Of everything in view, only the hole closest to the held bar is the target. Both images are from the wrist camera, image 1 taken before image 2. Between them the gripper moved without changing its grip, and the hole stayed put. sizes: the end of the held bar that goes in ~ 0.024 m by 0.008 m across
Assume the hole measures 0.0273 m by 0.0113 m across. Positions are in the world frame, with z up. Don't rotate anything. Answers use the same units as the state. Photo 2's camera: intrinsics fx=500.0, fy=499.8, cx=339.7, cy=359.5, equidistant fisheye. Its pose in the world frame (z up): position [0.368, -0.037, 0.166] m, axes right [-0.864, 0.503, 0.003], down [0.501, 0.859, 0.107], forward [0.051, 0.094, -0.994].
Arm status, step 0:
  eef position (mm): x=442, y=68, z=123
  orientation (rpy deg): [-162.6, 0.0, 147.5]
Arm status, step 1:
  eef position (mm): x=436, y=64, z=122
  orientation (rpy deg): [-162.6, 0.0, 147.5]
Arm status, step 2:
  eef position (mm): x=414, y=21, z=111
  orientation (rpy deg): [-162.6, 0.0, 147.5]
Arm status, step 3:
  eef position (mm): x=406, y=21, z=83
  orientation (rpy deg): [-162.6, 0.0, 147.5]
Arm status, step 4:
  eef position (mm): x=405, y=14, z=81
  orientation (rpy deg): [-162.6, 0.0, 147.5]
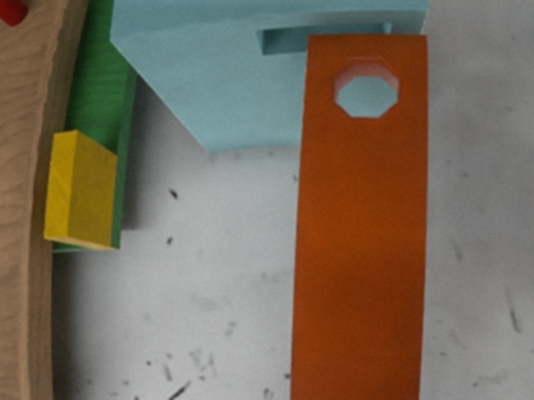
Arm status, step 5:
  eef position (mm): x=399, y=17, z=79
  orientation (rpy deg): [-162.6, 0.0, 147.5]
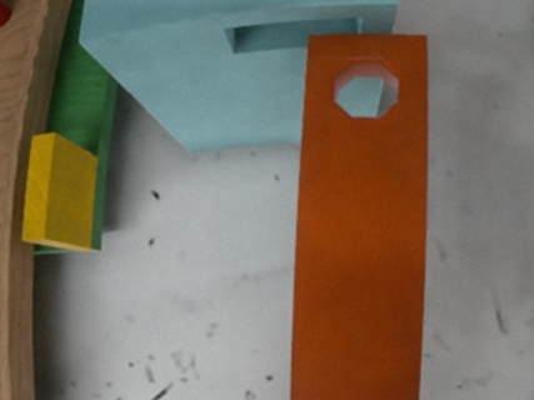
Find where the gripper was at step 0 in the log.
x=442, y=68, z=123
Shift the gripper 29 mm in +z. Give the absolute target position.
x=399, y=17, z=108
